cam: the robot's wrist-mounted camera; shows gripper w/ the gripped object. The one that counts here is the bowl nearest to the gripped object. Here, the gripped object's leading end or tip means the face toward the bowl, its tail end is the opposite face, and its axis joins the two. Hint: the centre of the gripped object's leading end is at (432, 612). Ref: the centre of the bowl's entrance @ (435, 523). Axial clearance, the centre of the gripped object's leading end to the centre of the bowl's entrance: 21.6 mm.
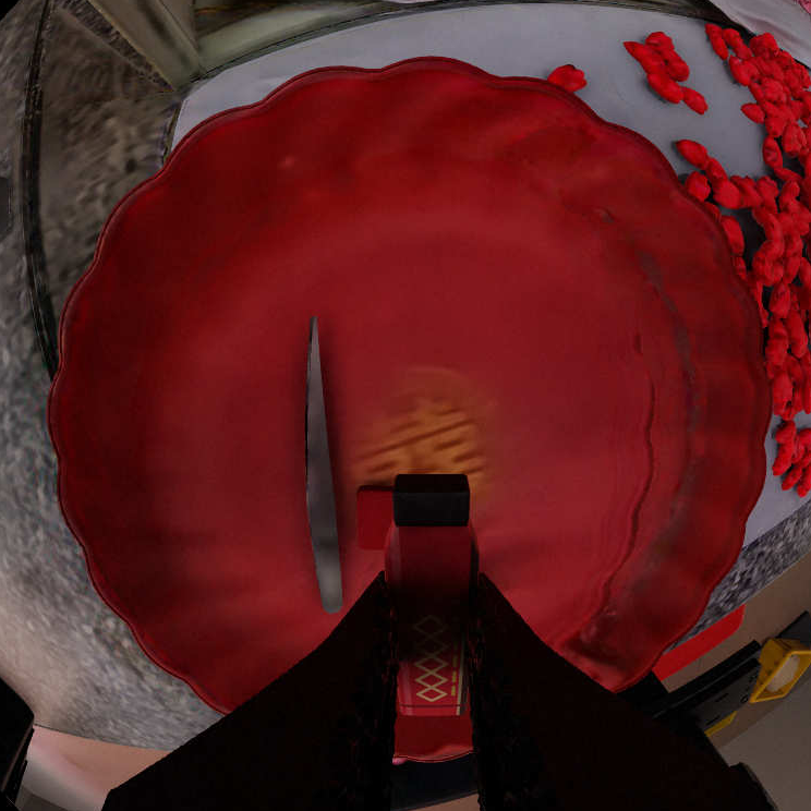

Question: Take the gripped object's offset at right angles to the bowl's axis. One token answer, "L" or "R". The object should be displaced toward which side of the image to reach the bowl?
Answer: R

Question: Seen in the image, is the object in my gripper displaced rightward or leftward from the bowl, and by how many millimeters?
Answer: Leftward, 5 mm

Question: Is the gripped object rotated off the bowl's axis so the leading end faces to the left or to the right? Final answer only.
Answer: Right

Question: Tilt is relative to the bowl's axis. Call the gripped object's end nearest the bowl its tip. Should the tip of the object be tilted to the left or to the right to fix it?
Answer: The tip should be tilted to the left.
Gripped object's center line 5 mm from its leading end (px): (432, 627)

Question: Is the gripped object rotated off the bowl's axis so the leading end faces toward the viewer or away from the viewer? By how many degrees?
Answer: Toward, 6°

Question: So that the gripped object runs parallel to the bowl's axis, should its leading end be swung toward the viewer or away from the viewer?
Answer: Away

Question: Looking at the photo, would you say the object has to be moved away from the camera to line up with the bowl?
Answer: No

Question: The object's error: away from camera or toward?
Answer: Away from the camera.
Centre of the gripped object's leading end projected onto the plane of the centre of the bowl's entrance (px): (424, 563)
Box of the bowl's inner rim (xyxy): [59, 72, 763, 757]
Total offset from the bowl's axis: 13 mm
